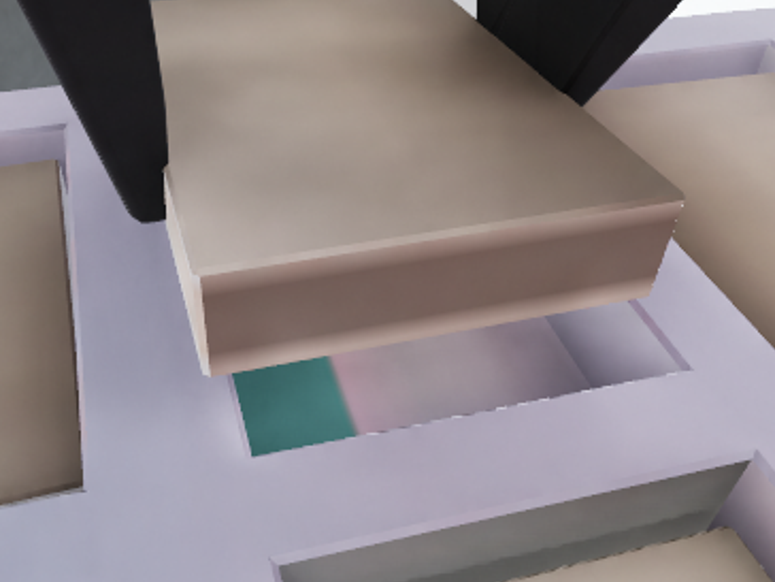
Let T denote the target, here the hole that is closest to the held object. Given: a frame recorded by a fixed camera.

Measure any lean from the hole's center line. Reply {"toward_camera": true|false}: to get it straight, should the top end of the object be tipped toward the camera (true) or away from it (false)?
{"toward_camera": true}
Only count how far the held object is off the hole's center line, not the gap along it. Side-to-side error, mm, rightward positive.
-4 mm
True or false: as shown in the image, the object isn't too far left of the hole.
False
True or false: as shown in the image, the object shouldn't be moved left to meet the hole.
True
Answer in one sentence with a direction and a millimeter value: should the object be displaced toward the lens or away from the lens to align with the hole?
It should be displaced 3 mm away from the lens.
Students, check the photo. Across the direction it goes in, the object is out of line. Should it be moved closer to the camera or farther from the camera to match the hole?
Farther
